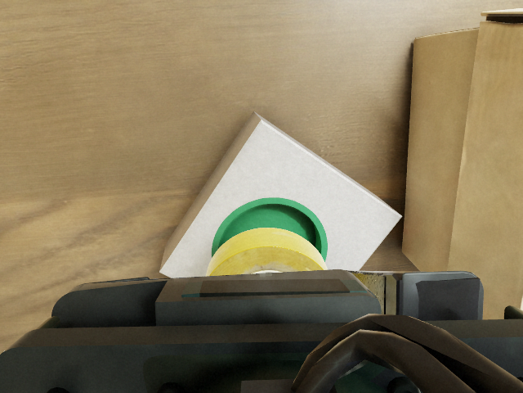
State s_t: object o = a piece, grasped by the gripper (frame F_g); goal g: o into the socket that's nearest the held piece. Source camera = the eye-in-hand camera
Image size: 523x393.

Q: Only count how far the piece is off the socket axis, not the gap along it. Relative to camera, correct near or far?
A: Far
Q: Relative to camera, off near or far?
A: Near
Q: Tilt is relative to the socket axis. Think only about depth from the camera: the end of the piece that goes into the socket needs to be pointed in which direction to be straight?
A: Toward the camera
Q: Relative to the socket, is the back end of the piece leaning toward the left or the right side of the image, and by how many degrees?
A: Toward the left side, 6.2 degrees
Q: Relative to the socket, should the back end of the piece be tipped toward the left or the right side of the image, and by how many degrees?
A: Toward the right side, 6.2 degrees
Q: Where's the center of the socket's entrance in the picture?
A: (270, 252)
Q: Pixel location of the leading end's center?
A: (267, 283)
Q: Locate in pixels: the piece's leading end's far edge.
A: (281, 333)
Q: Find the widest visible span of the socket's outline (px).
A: 104 px
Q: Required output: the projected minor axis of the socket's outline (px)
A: 92 px
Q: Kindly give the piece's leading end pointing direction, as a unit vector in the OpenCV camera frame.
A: [-0.01, -0.31, 0.95]
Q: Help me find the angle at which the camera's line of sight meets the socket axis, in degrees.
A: 28.4 degrees
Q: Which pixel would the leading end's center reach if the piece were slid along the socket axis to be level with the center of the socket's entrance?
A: (258, 248)
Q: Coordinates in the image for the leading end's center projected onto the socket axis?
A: (281, 287)
